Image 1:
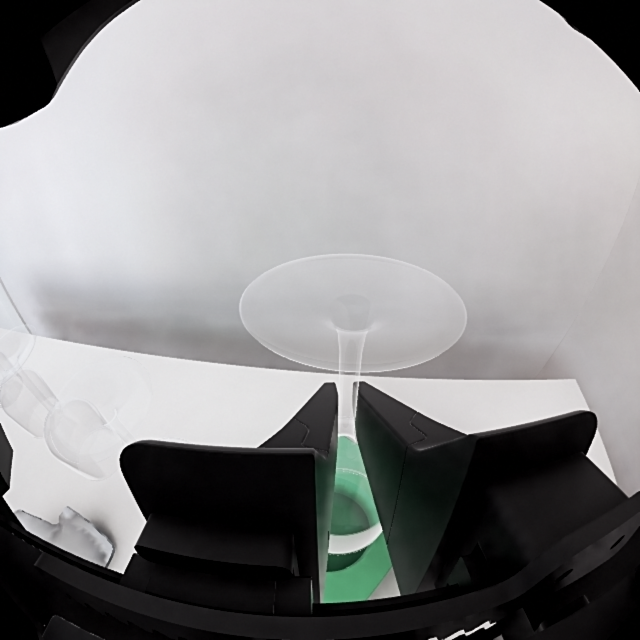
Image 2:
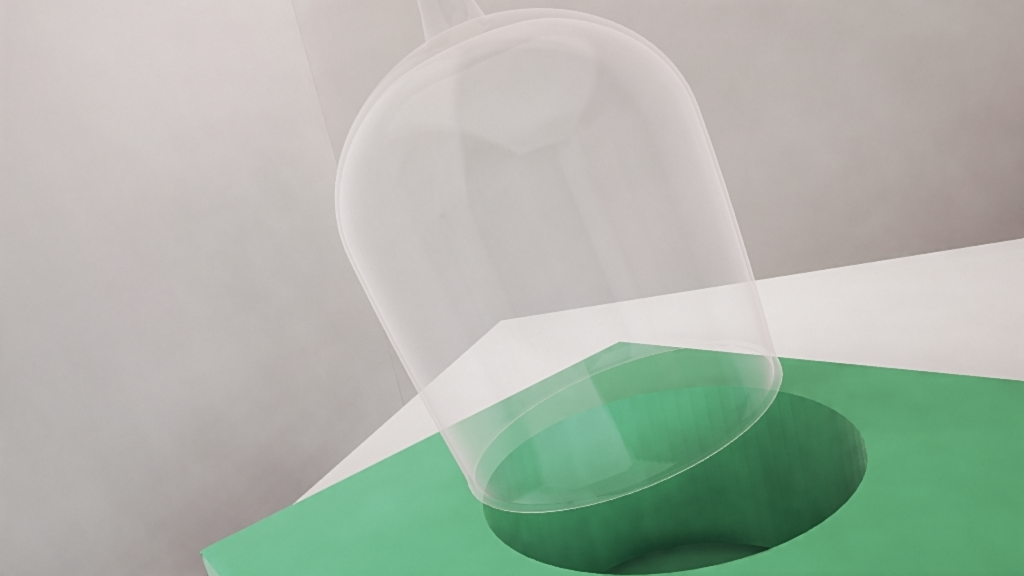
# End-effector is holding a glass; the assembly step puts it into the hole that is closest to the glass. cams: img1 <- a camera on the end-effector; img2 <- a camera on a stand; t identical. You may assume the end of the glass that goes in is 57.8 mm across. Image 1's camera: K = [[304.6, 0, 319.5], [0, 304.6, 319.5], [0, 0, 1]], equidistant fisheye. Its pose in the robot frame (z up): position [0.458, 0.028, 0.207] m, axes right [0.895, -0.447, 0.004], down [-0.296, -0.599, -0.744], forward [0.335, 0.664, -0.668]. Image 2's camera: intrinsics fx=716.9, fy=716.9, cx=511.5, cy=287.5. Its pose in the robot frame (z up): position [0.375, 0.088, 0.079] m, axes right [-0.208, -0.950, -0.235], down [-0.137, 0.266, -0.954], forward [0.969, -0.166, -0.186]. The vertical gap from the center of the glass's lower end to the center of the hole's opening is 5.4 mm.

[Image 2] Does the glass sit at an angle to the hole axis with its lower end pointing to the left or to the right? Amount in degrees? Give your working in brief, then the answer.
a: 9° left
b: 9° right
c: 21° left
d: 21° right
Lower end at [618, 418]
50 mm back along its center line: [501, 136]
If it were straight, that would be at [551, 119]
The difference has a component of 52.7 px to the left
At about 6.43 px/mm, that's 52.7 / 6.43 = 8.2 mm
Its rear end leans asin(8.2 / 50) = 9° that way, so its lower end points to the right
Answer: b

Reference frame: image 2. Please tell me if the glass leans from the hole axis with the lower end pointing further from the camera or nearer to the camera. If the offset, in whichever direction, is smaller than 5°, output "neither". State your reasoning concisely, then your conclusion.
If it were straight, the glass would be seen about 67° from end-on
It's seen about 69° from end-on
Its rear end leans 69 - 67 = 2° further from the camera, so its lower end points nearer to the camera
Answer: neither

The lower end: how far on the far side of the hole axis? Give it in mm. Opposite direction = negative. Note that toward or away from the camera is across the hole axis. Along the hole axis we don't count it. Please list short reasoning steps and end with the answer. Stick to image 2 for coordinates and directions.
Lower end at [618, 418], hole at [662, 459]
Gap along the axis ≈ 5.4 mm
Pushed straight in, it lands at [625, 447]
Its miss has a component of 18.8 px further from the camera
Scale that way ≈ 2.73 px/mm
Offset = 18.8 / 2.73 = 6.9 mm
Answer: 6.9
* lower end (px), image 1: [338, 510]
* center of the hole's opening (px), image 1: [327, 522]
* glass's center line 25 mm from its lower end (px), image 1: [340, 492]
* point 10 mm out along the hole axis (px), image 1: [327, 519]
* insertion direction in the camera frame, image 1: [0.00, 0.74, 0.67]
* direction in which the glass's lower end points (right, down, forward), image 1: [0.00, 0.84, 0.54]
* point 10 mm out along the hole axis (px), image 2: [650, 401]
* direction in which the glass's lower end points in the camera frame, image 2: [0.39, 0.91, 0.14]
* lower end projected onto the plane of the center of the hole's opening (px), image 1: [337, 512]

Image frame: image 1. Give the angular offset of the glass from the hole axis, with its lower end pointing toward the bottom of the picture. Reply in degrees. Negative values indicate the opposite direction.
9

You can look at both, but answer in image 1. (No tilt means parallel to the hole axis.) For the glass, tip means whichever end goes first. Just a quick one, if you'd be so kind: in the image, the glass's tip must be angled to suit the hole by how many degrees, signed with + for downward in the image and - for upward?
-9°

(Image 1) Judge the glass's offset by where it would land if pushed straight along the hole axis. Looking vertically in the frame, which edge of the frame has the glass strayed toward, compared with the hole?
The top edge

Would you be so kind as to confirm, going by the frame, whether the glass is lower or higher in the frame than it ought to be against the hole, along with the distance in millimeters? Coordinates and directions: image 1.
Higher, 6.5 mm
